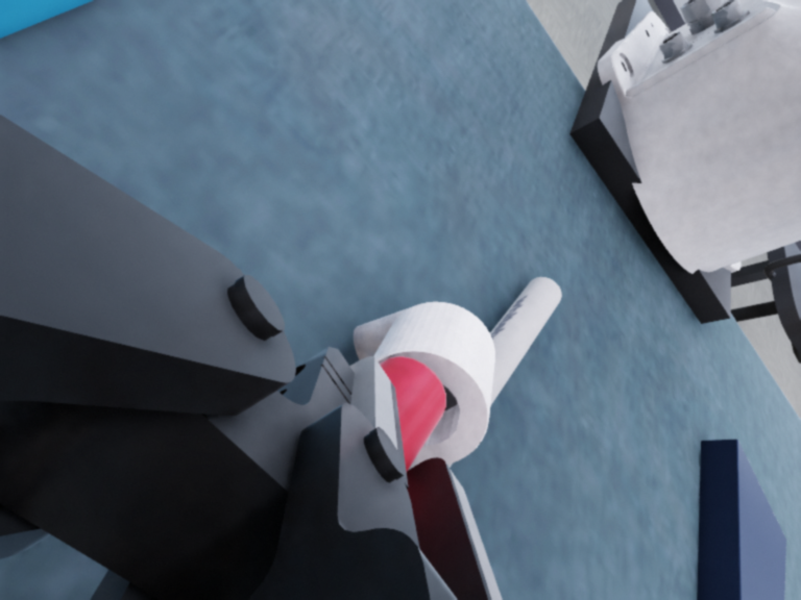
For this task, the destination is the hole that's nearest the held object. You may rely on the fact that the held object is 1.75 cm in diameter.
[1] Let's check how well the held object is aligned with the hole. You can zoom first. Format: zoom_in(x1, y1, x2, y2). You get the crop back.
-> zoom_in(290, 260, 510, 480)
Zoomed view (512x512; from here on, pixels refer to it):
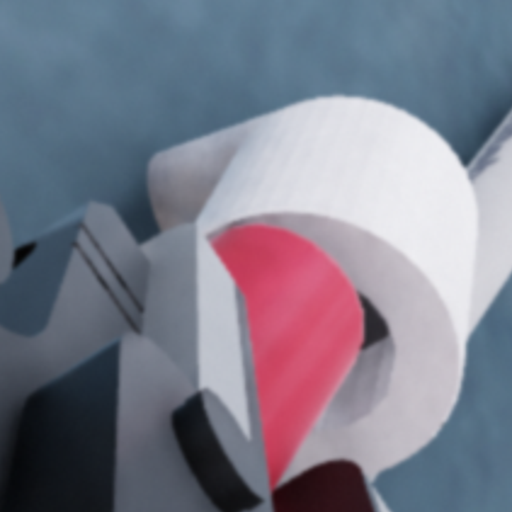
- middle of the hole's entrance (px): (302, 351)
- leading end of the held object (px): (282, 299)
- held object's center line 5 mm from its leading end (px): (259, 329)
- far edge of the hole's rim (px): (276, 423)
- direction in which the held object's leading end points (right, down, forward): [0.44, -0.40, 0.80]
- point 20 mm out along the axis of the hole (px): (259, 483)
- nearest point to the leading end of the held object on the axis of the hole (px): (297, 368)
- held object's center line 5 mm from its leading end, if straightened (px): (271, 327)
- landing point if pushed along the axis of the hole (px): (288, 284)
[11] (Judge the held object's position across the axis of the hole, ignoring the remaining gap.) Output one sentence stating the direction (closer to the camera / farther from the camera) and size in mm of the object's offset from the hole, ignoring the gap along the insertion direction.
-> The object is 6.7 mm closer to the camera.
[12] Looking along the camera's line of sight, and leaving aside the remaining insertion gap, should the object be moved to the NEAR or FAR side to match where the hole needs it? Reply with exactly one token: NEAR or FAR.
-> FAR
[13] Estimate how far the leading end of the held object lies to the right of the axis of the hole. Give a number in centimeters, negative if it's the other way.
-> -0.36
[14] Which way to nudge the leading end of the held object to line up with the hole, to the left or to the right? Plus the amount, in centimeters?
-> 0.36 cm right
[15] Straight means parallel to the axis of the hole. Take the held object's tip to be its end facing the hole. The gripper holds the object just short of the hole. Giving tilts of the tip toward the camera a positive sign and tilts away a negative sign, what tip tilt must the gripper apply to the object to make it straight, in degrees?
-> -9°
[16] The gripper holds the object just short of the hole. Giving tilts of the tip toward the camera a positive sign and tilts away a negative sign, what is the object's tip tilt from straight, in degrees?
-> +9°
